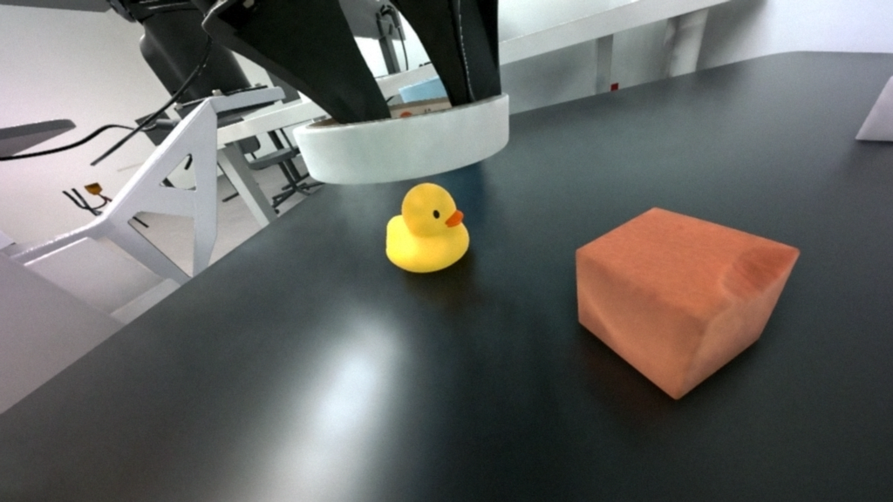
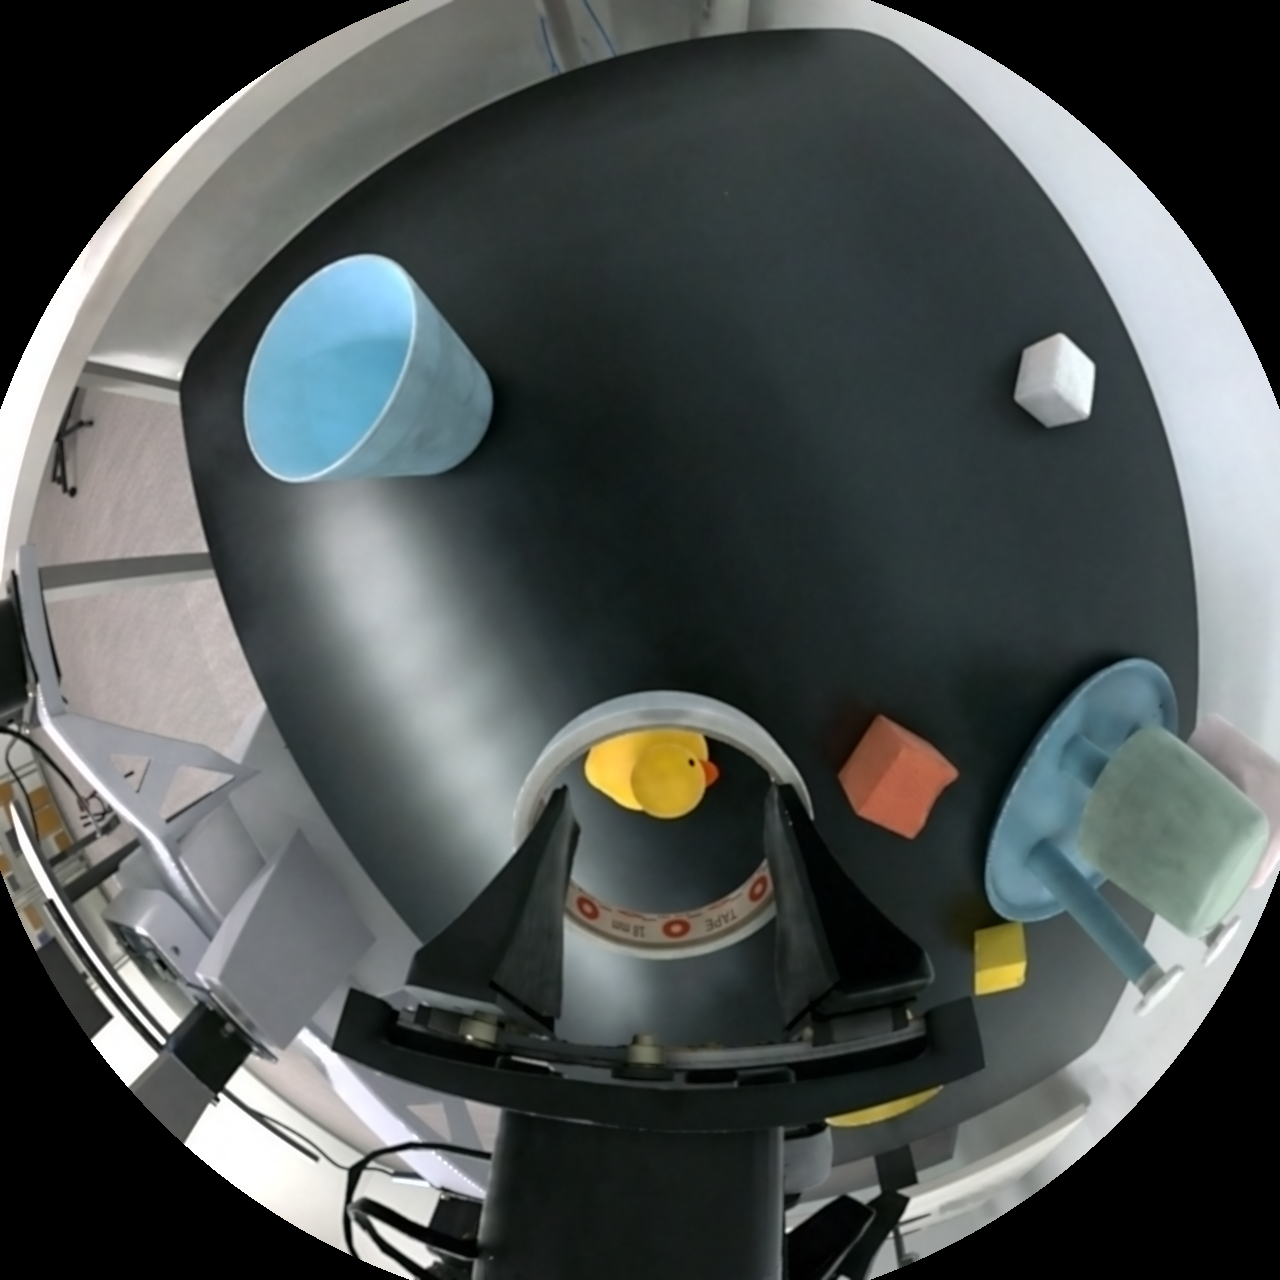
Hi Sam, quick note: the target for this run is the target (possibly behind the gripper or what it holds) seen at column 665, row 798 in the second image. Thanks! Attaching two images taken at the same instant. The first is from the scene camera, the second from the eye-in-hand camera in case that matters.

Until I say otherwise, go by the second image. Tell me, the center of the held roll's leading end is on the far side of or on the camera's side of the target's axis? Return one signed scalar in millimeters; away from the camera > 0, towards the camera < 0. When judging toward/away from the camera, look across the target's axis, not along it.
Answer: -0.6

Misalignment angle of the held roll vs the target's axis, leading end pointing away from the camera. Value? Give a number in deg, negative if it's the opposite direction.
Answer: 5.2

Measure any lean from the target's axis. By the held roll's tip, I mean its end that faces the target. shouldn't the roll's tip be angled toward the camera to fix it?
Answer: yes

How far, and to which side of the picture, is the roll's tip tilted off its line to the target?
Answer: 4.2° to the left

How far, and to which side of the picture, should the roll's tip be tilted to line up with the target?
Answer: 4.2° to the right

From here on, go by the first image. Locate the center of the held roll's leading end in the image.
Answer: (411, 151)

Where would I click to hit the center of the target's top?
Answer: (421, 187)

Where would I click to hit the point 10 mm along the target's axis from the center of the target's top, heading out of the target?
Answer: (415, 167)

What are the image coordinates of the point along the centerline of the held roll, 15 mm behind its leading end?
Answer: (403, 116)

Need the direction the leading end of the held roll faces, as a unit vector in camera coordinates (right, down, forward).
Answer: [0.13, 0.83, 0.54]

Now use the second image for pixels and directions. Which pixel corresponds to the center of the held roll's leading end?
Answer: (662, 824)

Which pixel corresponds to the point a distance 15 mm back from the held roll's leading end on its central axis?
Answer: (664, 848)

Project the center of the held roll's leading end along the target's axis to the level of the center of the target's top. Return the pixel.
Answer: (665, 797)

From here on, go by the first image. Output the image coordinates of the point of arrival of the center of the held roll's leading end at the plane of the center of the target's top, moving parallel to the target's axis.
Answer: (422, 186)
